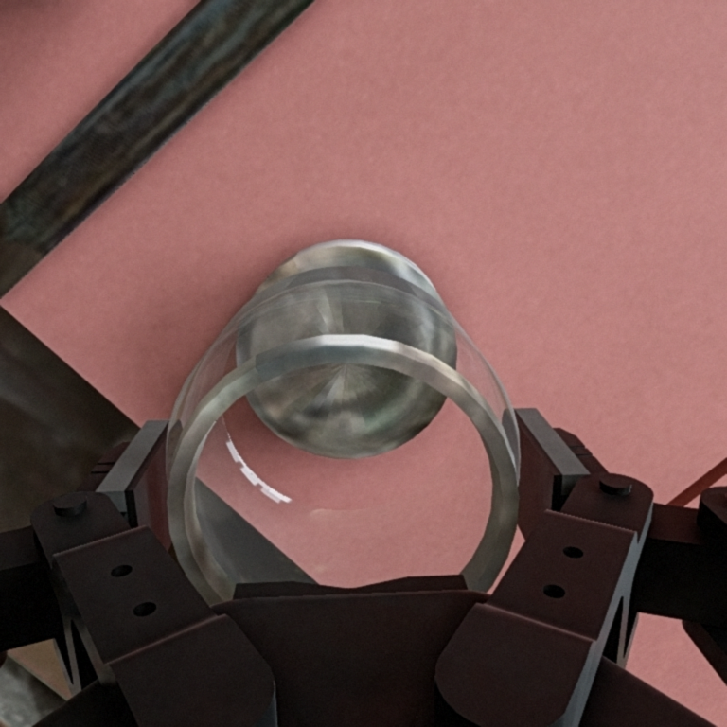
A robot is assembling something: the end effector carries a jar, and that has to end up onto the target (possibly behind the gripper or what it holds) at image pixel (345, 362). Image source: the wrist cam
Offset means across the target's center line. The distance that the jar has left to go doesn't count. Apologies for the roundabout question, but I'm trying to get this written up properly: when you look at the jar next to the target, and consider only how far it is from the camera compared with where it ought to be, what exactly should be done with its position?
Move it closer to the camera

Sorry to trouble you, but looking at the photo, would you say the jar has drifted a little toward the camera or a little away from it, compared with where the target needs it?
away
